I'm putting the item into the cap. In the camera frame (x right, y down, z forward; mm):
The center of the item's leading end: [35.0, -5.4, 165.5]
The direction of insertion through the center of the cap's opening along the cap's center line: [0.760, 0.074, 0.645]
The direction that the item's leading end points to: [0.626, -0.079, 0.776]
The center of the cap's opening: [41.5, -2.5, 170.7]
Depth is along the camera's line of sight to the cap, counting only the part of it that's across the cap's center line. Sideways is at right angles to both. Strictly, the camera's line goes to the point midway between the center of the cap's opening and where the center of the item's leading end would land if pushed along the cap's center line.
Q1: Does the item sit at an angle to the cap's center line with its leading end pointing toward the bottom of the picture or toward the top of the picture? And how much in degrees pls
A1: 7° up
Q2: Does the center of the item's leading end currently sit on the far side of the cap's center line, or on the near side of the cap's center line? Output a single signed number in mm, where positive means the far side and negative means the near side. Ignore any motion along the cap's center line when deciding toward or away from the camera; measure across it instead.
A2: 0.5
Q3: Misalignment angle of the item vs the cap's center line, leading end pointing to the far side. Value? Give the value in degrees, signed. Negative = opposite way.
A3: 12
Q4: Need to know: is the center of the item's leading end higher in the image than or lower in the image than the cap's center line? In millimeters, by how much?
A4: 2.2 mm higher
